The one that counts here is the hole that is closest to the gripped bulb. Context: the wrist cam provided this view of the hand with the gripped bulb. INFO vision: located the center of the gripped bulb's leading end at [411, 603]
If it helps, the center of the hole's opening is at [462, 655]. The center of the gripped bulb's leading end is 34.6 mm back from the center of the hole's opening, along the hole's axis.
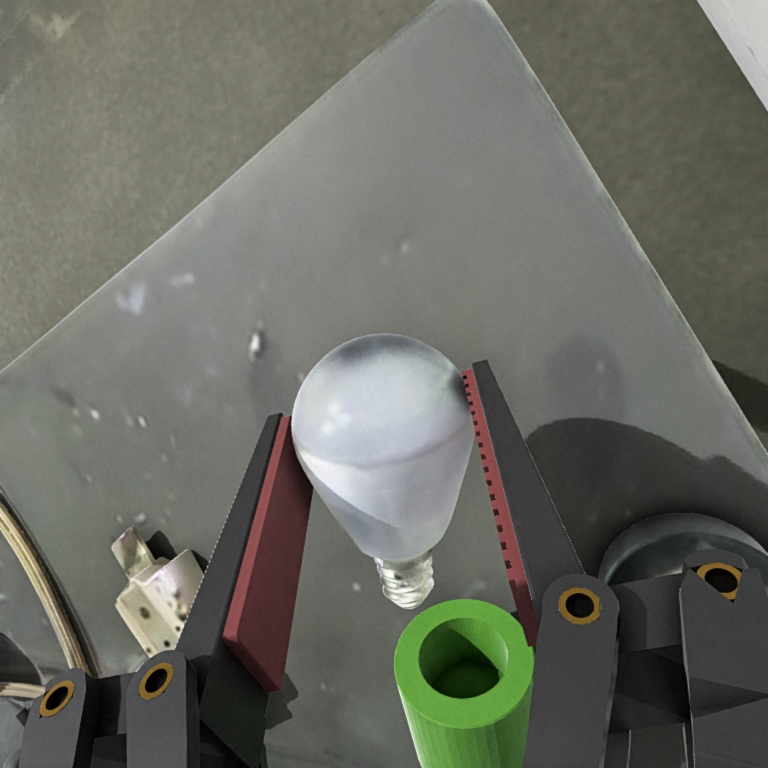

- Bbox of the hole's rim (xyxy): [418, 617, 507, 698]
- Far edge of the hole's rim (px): [453, 618]
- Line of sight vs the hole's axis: 36°
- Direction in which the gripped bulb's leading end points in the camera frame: [0.15, 0.96, 0.24]
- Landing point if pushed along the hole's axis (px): [427, 672]
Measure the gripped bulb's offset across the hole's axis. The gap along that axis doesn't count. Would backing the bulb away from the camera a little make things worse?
No
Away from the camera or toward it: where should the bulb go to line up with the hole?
Away from it
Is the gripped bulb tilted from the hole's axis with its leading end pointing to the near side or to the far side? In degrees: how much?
Near side, 12°
